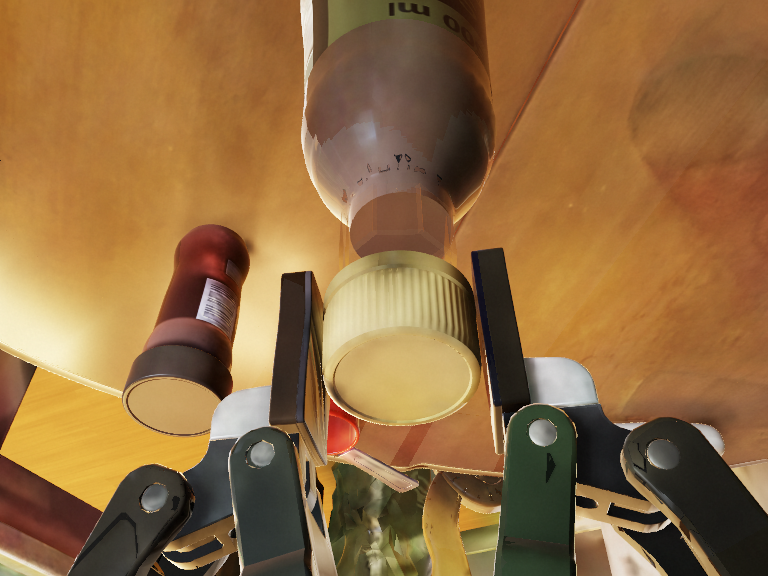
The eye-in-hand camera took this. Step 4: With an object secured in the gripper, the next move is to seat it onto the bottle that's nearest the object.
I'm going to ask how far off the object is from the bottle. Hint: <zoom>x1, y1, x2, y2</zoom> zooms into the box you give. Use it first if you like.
<zoom>270, 130, 530, 390</zoom>
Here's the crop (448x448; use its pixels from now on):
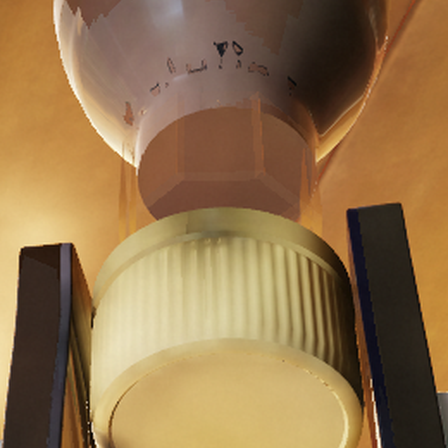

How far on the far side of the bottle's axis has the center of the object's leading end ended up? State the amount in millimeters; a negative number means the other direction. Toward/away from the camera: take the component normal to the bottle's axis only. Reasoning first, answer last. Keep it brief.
Leading end at [222, 306], bottle at [221, 249]
Gap along the axis ≈ 7.5 mm
Pushed straight on, it lands at [221, 265]
Its miss has a component of 15.9 px away from the camera
Scale that way ≈ 5.59 px/mm
Offset = 15.9 / 5.59 = 2.8 mm
Answer: 2.8

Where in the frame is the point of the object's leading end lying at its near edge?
[220, 207]

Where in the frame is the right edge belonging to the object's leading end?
[353, 302]

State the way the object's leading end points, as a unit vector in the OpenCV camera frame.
[0.00, -0.70, 0.72]

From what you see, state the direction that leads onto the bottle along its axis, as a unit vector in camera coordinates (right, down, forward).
[0.00, -0.69, 0.72]
